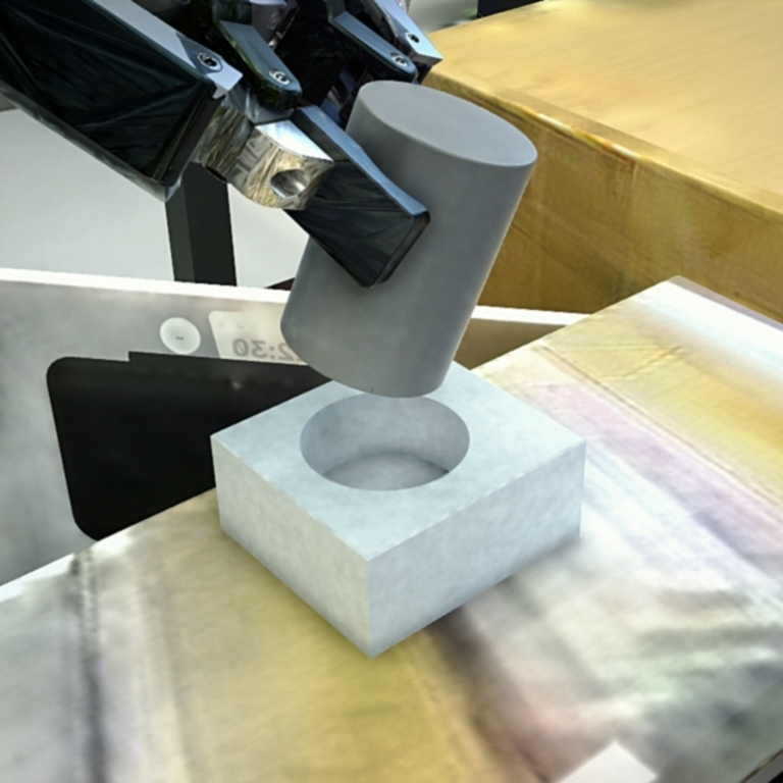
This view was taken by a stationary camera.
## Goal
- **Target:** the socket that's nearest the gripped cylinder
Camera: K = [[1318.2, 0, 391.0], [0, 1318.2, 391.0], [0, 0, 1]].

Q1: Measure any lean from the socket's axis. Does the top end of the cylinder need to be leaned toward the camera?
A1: Yes
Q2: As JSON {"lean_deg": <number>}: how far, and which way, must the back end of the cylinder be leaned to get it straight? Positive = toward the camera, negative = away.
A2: {"lean_deg": 3}
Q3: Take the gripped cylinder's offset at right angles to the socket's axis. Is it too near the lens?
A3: No
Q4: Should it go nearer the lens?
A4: Yes
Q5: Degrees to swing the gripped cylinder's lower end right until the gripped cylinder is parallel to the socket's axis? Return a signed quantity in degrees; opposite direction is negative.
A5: 20
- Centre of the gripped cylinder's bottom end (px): (363, 348)
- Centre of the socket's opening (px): (384, 438)
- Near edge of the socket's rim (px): (386, 490)
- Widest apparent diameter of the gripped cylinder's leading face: 174 px
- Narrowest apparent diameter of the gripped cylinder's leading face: 79 px
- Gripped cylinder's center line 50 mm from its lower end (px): (432, 167)
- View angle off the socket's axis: 55 degrees
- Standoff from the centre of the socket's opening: 0.0262 m
